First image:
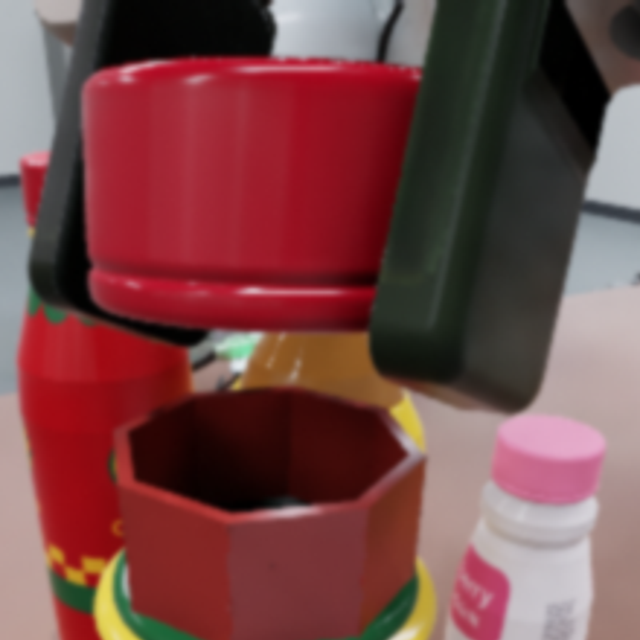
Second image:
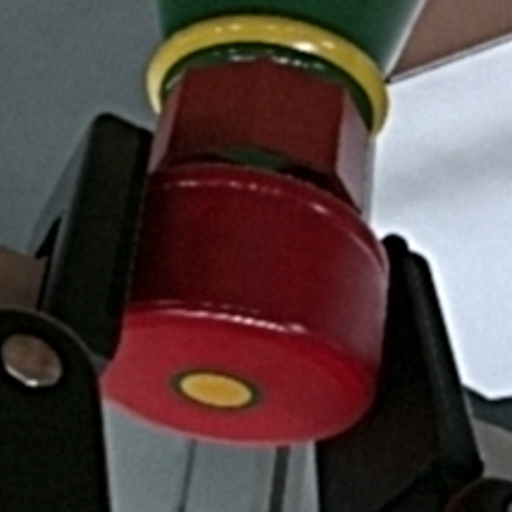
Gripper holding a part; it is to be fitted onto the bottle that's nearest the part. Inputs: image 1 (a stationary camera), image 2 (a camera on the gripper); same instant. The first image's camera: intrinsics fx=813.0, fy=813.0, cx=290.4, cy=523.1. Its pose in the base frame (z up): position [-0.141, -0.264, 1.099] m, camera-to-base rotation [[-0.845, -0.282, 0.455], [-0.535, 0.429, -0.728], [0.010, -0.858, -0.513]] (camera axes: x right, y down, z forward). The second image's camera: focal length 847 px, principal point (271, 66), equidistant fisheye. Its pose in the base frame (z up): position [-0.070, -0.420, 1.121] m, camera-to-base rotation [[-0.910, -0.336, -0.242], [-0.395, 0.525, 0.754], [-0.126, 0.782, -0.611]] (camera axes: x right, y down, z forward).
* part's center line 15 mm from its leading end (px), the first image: (287, 134)
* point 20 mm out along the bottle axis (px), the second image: (229, 338)
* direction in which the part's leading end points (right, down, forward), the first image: [-0.03, 0.93, 0.37]
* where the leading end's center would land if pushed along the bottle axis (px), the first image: (282, 415)
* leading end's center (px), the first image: (283, 306)
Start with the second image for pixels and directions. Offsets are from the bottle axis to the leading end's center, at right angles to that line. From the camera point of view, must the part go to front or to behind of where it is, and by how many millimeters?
To behind, 6.9 mm
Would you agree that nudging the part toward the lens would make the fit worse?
Yes
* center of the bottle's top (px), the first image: (265, 442)
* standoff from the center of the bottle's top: 11.2 mm
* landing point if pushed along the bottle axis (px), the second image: (254, 177)
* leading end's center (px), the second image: (241, 254)
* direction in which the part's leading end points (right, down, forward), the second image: [0.13, -0.67, 0.73]
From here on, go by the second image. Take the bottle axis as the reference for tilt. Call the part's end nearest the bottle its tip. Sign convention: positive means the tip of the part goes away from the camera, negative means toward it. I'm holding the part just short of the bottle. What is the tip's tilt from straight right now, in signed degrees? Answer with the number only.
9
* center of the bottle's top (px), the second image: (251, 202)
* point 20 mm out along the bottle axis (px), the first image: (264, 224)
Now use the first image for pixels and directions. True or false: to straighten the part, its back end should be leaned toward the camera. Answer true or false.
true
